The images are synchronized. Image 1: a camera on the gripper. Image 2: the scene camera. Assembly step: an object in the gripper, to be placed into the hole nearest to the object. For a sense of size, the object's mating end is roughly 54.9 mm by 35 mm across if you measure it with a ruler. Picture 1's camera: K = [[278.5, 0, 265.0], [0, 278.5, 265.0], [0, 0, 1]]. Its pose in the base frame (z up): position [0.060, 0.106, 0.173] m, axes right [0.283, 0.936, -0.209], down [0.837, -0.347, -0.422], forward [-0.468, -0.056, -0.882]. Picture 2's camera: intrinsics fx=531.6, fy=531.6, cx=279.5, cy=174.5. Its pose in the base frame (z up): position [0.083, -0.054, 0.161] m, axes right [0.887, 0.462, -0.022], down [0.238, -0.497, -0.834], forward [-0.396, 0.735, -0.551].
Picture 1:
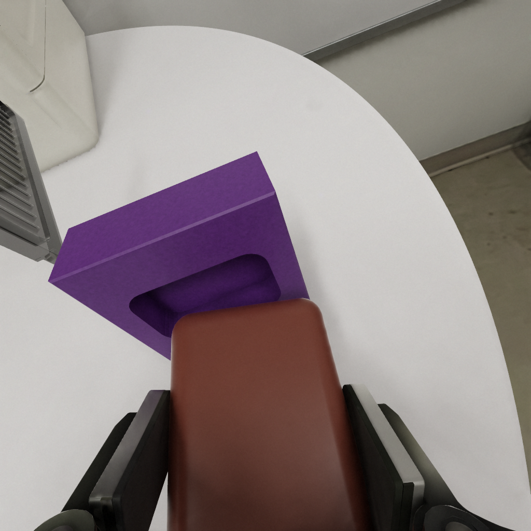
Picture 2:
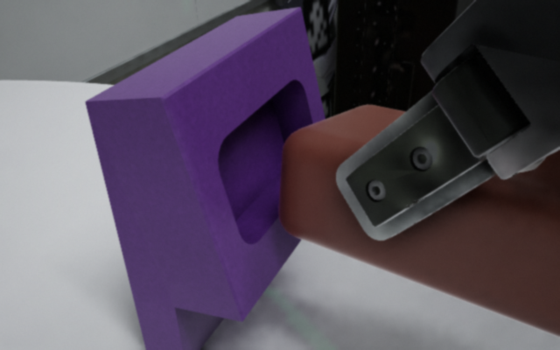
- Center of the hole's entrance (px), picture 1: (210, 301)
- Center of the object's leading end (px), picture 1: (247, 315)
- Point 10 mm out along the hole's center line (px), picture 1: (212, 321)
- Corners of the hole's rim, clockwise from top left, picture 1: (119, 302), (261, 247), (284, 299), (171, 341)
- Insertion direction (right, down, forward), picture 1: [-0.23, -0.71, 0.66]
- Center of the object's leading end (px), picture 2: (317, 161)
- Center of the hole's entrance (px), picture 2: (275, 157)
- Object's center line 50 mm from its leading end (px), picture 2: (465, 203)
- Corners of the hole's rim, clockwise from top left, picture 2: (211, 149), (301, 72), (322, 163), (247, 255)
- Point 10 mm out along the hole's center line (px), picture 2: (303, 158)
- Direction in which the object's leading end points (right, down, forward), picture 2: [-0.82, -0.26, 0.52]
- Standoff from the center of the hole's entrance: 7.6 mm
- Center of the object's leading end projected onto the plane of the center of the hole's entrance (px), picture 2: (297, 160)
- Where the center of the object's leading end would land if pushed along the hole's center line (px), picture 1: (244, 300)
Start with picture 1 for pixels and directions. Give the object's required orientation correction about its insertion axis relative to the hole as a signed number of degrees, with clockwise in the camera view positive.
-14°
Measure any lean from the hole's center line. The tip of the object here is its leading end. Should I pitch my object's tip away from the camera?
Yes.
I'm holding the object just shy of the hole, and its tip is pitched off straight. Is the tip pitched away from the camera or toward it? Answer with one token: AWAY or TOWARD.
TOWARD
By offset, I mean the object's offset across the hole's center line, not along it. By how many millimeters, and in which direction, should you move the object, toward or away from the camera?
4.2 mm toward the camera
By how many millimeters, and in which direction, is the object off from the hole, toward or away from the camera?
4.2 mm away from the camera
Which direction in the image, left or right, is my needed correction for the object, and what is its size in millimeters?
Left, 13.9 mm
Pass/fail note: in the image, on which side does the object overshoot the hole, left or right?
Right
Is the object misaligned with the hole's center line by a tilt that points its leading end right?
Yes
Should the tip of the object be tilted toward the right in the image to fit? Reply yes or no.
no
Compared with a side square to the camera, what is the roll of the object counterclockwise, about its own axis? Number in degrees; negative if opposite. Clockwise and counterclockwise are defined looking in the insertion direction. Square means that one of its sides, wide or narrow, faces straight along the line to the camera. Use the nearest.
1
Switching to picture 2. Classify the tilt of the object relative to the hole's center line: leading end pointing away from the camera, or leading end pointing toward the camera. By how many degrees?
Away, 2 degrees
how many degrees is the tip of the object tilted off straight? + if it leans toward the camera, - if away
-2°
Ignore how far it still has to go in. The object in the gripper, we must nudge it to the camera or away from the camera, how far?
To the camera, 14.4 mm.
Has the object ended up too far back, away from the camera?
Yes
